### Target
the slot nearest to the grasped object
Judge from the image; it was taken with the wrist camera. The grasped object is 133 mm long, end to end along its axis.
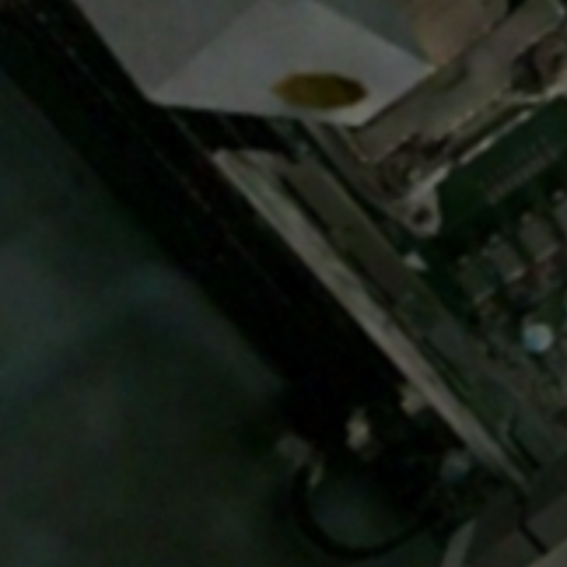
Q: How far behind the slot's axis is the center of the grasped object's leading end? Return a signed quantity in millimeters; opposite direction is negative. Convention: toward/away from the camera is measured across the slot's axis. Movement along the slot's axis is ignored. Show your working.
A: Leading end at x=269, y=156, slot at x=328, y=92
Gap along the axis ≈ 4.3 mm
Pushed straight in, it lands at x=250, y=130
Its miss has a component of 13.7 px toward the viewer
Scale that way ≈ 1.74 px/mm
Offset = 13.7 / 1.74 = 7.9 mm
=> -7.9

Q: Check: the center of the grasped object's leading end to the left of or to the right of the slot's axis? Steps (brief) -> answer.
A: Leading end at x=269, y=156, slot at x=328, y=92
Gap along the axis ≈ 4.3 mm
Pushed straight in, it lands at x=250, y=130
Its miss has a component of 85.1 px to the left
Scale that way ≈ 6.8 px/mm
Offset = 85.1 / 6.8 = 12.5 mm
=> left

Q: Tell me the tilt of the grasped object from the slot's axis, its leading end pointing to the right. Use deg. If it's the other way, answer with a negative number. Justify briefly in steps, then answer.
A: Leading end at x=269, y=156
50 mm back along its center line: x=498, y=416
If it were straight, that would be at x=467, y=434
The difference has a component of 36.1 px to the right
At about 6.54 px/mm, that's 36.1 / 6.54 = 5.5 mm
Its rear end leans asin(5.5 / 50) = 6° that way, so its leading end points to the left
=> -6
